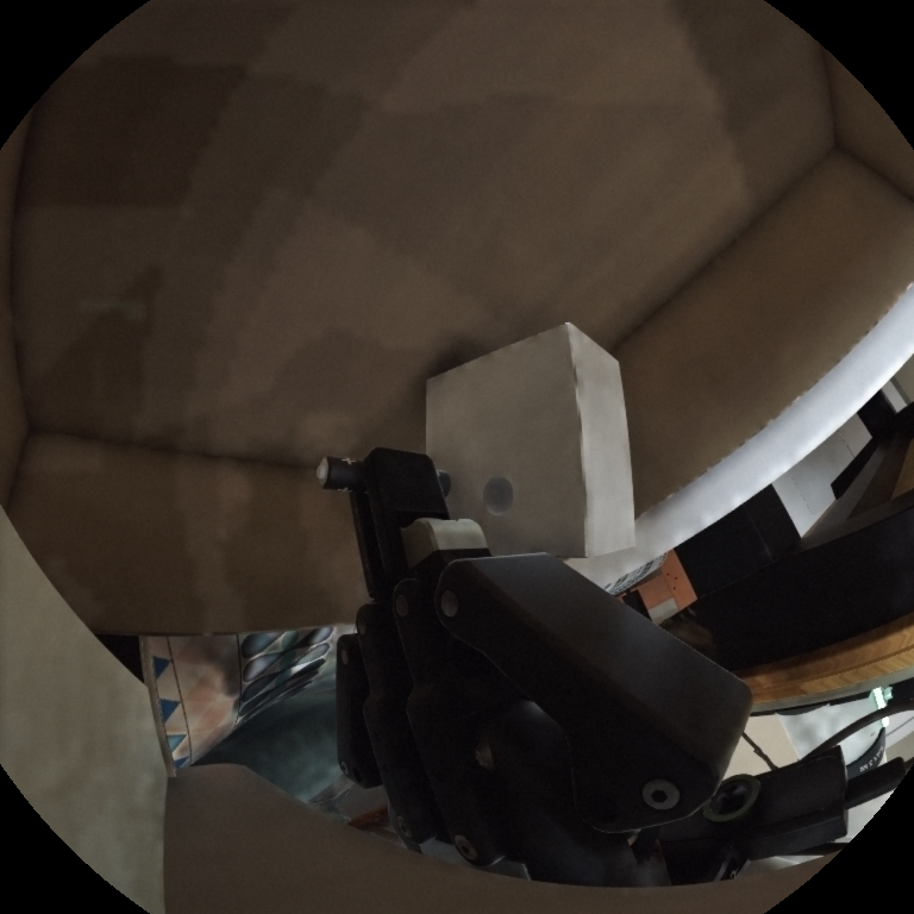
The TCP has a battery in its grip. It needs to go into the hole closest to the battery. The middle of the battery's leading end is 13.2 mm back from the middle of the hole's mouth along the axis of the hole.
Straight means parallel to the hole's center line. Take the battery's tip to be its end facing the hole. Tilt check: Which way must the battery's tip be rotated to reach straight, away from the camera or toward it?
The tip must be rotated 5° away from the camera.

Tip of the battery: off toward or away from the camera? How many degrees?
Toward, 5°

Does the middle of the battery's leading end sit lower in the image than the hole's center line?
No

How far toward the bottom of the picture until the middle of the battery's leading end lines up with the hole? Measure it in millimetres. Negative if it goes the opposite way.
+2

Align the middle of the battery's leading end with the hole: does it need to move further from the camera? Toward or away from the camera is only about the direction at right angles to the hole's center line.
No

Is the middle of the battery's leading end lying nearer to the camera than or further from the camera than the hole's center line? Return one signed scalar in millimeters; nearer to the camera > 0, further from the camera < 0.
-13

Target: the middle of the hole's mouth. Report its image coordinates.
(497, 495)

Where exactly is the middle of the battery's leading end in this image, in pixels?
(443, 485)

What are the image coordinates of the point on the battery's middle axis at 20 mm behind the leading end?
(391, 479)

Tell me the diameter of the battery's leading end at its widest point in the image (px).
29 px

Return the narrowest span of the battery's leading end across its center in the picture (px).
17 px

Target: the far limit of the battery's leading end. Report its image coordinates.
(434, 484)

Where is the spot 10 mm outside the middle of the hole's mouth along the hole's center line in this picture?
(477, 494)

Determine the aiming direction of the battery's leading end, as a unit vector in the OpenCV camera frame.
[0.77, 0.13, 0.62]

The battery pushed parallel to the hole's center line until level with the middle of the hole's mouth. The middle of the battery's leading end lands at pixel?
(470, 487)
